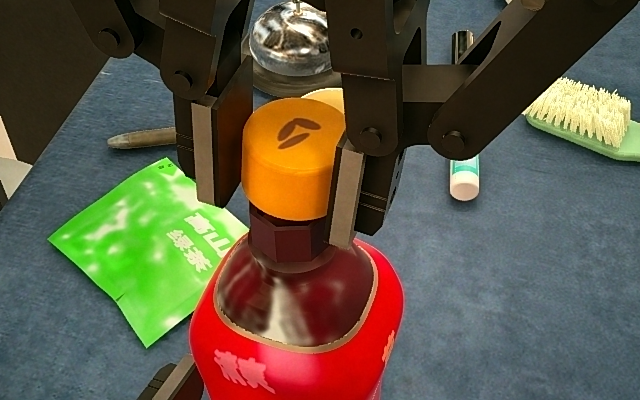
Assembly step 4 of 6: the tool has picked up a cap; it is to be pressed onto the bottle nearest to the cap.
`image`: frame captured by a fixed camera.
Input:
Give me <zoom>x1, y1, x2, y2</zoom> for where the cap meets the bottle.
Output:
<zoom>230, 100, 390, 260</zoom>
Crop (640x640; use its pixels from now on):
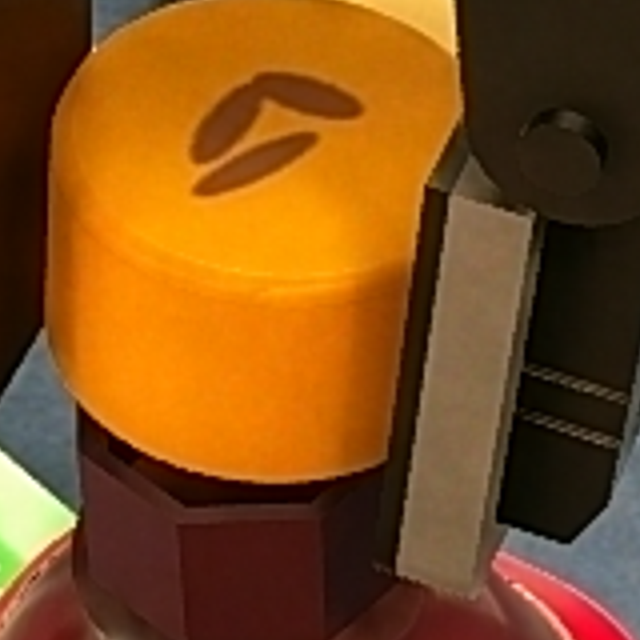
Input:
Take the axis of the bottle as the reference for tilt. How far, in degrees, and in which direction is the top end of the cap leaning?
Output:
4.8° to the right
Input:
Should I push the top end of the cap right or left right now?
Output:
Left
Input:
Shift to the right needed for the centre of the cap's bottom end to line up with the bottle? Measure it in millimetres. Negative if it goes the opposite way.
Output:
-1.7
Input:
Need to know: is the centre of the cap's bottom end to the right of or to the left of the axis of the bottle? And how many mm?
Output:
Right, 1.7 mm
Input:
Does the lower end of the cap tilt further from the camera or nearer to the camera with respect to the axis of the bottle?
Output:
Nearer
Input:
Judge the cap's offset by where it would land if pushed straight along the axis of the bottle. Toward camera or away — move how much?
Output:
2.1 mm toward the camera.
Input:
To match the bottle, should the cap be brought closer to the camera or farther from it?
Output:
Closer
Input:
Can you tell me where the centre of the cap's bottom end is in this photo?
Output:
x=266, y=322
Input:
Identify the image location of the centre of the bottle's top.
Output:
x=245, y=391
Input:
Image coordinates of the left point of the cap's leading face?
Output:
x=44, y=320
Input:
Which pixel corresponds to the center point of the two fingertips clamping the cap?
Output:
x=228, y=344
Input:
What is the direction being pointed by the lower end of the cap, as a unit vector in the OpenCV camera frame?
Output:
[-0.07, 0.69, 0.72]
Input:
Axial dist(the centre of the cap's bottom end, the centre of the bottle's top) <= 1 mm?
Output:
No
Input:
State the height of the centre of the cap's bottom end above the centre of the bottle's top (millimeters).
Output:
4.6 mm
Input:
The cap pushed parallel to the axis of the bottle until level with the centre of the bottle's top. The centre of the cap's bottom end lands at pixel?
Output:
x=268, y=367
